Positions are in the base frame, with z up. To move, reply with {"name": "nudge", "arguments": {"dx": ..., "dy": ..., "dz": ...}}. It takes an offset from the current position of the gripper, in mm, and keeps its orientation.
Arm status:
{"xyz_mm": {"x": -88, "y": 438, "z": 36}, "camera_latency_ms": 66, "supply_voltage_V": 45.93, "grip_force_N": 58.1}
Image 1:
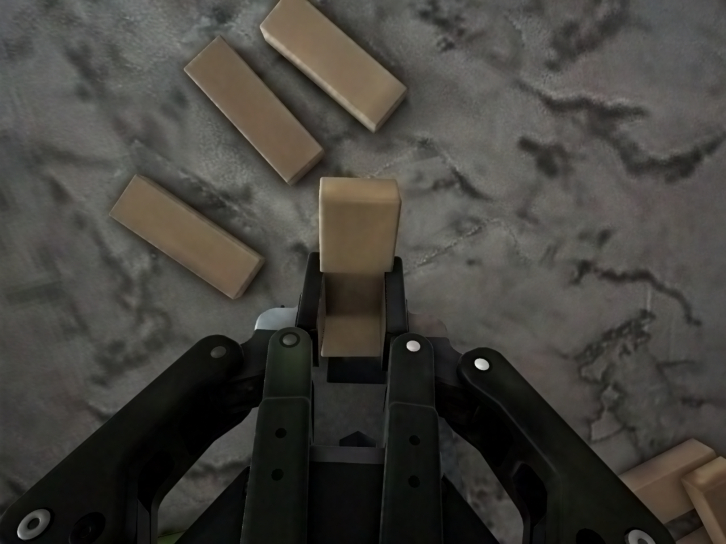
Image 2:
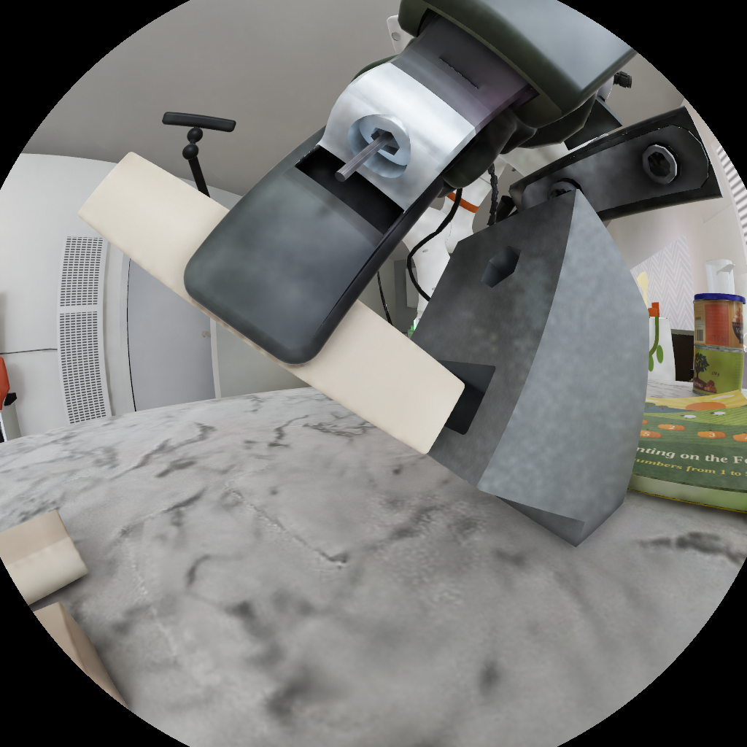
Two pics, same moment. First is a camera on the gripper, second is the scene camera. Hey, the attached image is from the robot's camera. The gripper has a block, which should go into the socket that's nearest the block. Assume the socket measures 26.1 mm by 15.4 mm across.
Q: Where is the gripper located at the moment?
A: {"x": -88, "y": 438, "z": 36}
